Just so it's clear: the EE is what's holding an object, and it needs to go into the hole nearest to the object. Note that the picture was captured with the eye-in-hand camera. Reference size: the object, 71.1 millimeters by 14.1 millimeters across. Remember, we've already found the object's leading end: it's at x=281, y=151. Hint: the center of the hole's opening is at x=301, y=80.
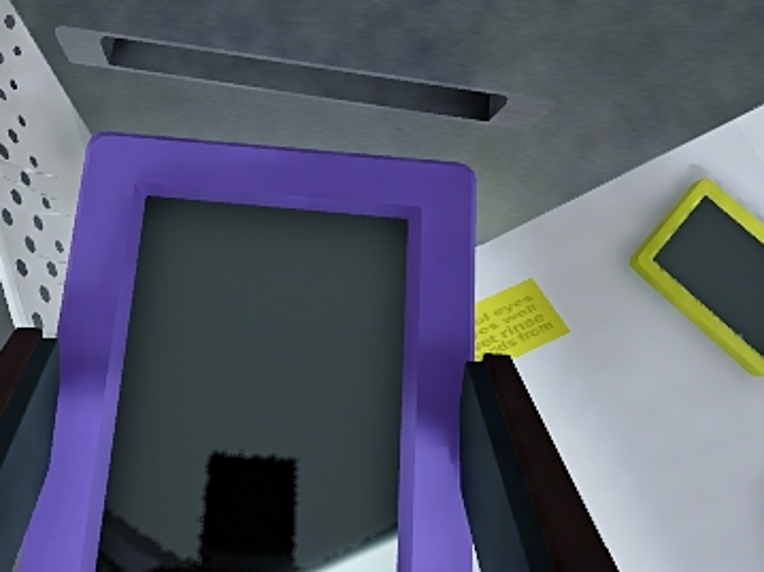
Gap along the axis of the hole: 12 mm
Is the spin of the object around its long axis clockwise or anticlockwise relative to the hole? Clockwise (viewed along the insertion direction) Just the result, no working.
Anticlockwise
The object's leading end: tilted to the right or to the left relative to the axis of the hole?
Left
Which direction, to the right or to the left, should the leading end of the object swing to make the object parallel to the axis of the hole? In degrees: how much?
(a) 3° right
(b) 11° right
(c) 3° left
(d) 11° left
a
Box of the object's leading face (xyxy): [87, 125, 478, 175]
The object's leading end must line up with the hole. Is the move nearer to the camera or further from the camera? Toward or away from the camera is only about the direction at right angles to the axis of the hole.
Nearer
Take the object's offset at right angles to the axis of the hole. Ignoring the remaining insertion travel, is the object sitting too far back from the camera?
Yes.
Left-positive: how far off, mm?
2 mm
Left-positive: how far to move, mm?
-2 mm
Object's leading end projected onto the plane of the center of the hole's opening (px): x=289, y=93
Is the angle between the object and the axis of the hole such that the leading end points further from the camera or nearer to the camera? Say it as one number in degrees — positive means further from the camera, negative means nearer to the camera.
-1
